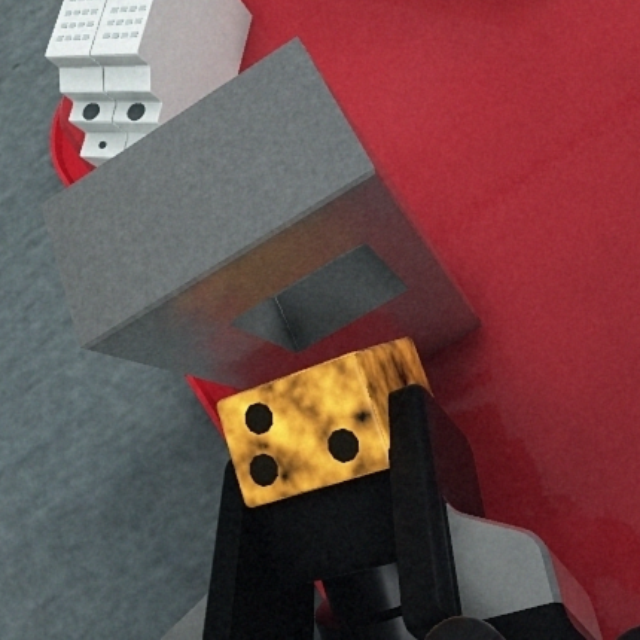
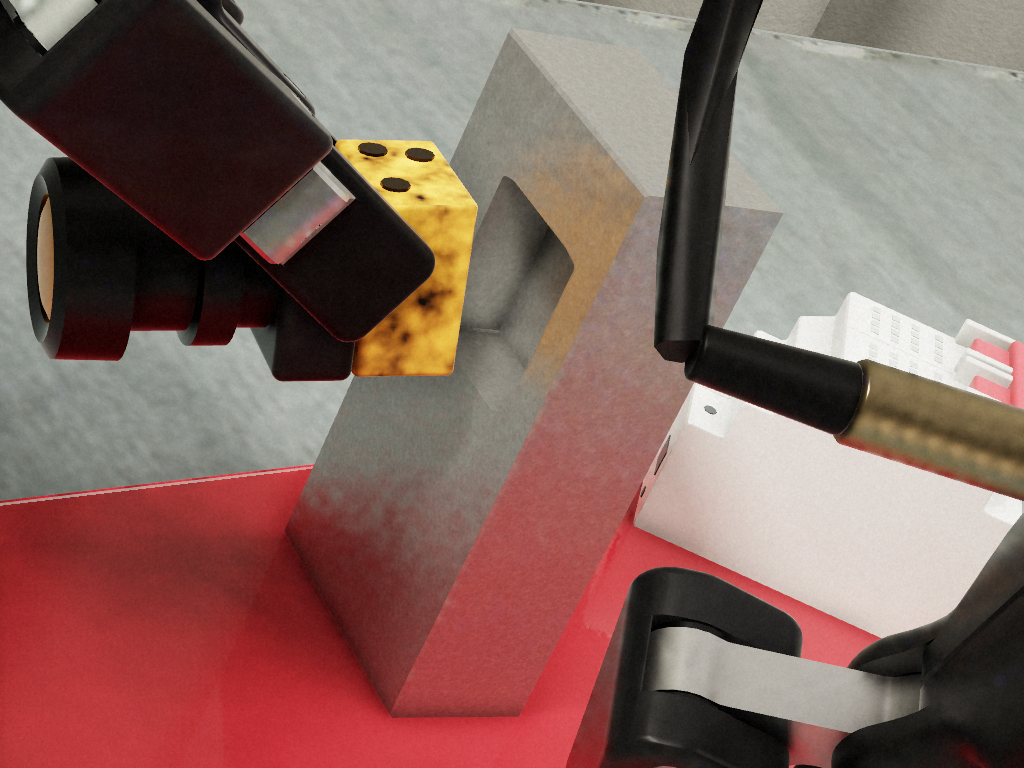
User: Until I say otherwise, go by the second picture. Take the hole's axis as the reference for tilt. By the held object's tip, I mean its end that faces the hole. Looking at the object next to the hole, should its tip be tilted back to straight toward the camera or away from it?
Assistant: Its tip should be tilted back away from the camera.
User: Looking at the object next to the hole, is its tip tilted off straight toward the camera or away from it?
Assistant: Its tip is tilted off toward the camera.
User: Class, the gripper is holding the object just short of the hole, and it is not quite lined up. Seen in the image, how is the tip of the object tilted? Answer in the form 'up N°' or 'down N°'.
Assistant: up 6°
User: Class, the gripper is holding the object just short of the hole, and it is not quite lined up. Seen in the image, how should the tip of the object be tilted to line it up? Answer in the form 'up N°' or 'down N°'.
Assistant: down 6°
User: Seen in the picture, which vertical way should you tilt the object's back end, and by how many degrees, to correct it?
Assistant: Up, 6°
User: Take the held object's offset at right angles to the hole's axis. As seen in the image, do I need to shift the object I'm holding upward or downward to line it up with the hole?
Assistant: downward
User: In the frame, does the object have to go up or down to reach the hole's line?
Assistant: It has to go down in the frame.
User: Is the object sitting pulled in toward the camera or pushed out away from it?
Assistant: Pushed out away from the camera, 3.1 mm.
